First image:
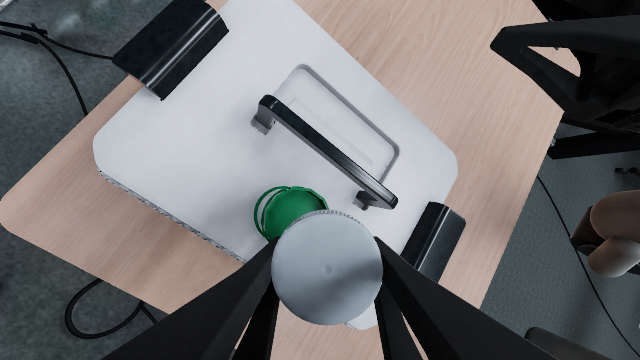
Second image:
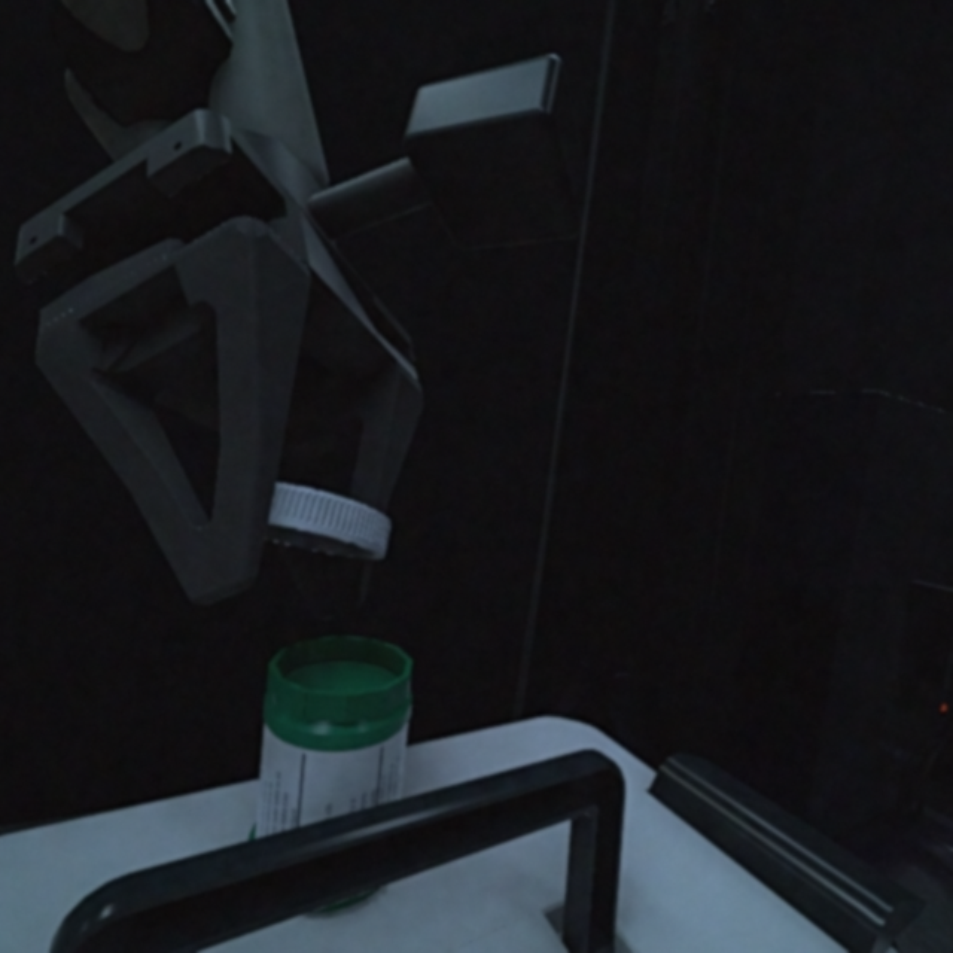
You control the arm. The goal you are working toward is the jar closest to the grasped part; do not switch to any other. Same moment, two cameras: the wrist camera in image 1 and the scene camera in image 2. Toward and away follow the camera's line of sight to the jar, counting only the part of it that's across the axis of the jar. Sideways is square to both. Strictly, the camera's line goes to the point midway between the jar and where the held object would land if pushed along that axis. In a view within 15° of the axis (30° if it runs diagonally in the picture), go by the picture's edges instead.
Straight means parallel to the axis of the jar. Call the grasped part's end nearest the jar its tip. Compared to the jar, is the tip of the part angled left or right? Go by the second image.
Left.

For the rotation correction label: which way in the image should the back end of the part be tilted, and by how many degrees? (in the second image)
Left, 10°

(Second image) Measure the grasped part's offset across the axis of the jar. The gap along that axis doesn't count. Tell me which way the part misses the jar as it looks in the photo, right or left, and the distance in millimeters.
Left, 12.2 millimeters

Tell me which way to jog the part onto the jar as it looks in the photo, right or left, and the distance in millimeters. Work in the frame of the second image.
Right, 12.2 millimeters

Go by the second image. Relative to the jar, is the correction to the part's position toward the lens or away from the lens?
Toward the lens

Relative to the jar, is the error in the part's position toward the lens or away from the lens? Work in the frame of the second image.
Away from the lens

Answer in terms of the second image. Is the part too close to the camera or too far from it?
Too far

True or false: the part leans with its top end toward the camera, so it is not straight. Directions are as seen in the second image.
False
